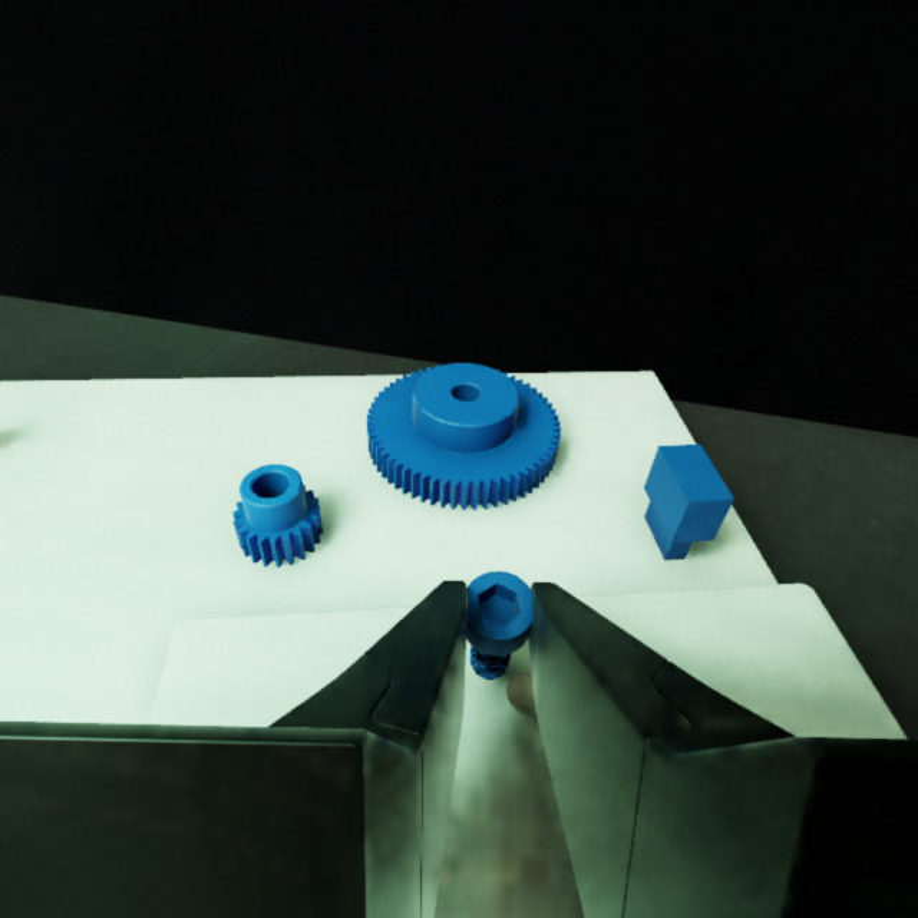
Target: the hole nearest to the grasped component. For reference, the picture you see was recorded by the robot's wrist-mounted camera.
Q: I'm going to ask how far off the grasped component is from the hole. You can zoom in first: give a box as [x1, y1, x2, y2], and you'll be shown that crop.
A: [370, 540, 580, 750]
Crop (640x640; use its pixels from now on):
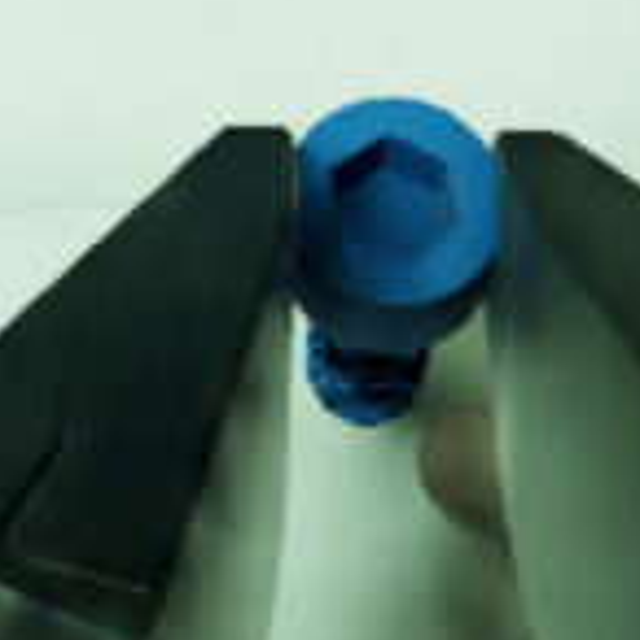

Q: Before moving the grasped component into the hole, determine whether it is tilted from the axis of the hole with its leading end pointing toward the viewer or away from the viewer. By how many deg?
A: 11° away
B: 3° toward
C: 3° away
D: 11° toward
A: A

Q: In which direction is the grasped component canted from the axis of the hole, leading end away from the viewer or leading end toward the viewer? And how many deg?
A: Away, 11°

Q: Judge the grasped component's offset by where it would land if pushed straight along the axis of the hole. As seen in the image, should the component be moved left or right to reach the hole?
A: Right

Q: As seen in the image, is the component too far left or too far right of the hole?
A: Too far left

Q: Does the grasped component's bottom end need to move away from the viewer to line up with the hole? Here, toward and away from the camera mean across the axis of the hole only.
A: No

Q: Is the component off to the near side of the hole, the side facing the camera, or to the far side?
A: far
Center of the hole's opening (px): (485, 464)
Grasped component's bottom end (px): (364, 365)
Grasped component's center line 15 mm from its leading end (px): (379, 284)
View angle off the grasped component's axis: 19°
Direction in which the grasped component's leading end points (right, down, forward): [-0.02, 0.60, 0.80]
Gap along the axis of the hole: 4 mm
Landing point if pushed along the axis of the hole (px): (358, 398)
